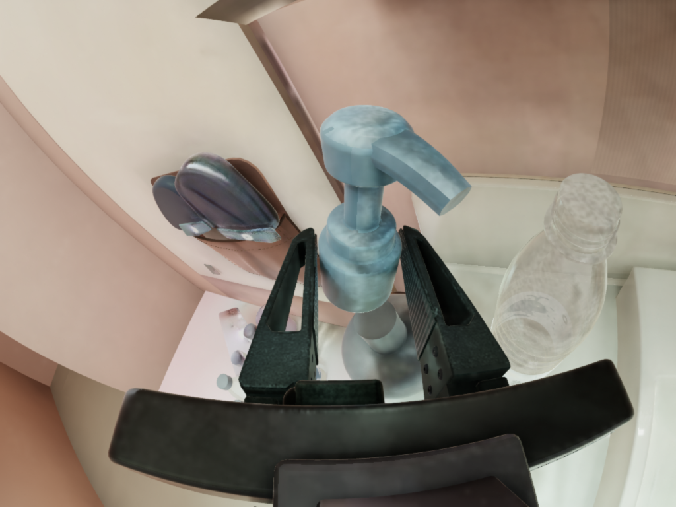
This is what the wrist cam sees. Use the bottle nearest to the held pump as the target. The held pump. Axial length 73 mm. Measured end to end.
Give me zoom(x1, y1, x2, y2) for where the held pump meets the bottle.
zoom(150, 40, 470, 360)
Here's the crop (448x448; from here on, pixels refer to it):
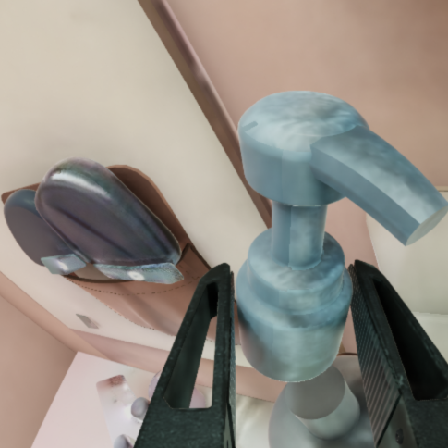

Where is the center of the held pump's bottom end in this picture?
(290, 339)

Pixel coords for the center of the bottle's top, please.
(314, 390)

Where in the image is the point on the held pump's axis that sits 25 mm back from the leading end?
(294, 283)

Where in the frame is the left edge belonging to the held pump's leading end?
(240, 338)

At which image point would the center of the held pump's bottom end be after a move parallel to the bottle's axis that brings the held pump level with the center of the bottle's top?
(323, 388)

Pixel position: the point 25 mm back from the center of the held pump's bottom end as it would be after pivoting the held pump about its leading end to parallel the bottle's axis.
(257, 291)

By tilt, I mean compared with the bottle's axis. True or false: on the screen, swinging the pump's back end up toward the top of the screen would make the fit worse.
True

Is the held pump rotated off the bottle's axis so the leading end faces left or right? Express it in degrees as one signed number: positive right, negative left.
-22

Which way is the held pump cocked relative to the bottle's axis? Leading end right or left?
left

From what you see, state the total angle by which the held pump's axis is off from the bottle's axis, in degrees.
22
